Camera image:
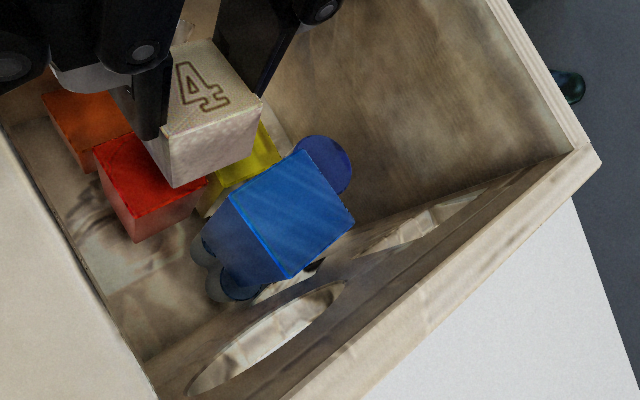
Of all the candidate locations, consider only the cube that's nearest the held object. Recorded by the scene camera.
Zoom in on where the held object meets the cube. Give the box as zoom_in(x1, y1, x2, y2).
zoom_in(50, 0, 370, 320)
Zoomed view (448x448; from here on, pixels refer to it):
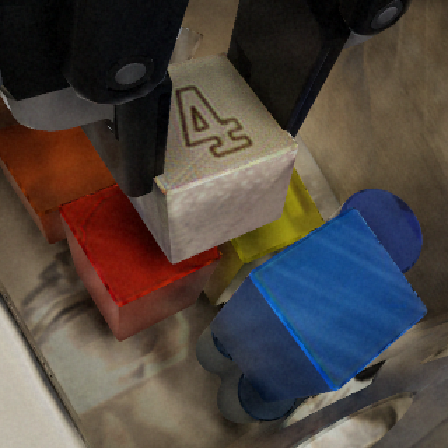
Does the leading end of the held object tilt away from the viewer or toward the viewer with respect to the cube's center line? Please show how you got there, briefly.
If it were straight, the held object would be seen about 25° from end-on
It's seen about 36° from end-on
Its upper end leans 36 - 25 = 11° away from the viewer, so its leading end points toward the viewer
Final answer: Toward
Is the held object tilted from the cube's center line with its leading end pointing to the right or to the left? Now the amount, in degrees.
9° right
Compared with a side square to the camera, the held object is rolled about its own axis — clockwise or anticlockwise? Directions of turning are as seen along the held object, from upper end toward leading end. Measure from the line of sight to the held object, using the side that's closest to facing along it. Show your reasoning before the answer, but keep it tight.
Across its leading end, its midline runs from (140, 217) to (251, 175)
Square to the camera, that would run from (133, 192) to (259, 198)
So it's rolled about 29° anticlockwise
Final answer: Anticlockwise
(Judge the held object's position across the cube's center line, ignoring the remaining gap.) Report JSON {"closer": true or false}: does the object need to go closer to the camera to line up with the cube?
{"closer": true}
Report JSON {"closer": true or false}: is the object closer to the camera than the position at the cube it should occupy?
{"closer": false}
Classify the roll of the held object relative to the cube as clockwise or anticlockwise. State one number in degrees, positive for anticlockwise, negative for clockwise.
-2
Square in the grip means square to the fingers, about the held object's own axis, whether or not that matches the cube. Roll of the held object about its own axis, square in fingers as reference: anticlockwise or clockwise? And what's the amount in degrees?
1° clockwise
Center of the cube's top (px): (144, 232)
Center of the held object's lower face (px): (199, 195)
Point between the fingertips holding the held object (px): (191, 125)
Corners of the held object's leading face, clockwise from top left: (110, 171), (222, 134), (282, 218), (172, 266)
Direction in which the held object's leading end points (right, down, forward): [-0.29, 0.45, 0.84]
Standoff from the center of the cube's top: 12.2 mm
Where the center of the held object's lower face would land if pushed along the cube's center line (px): (193, 213)
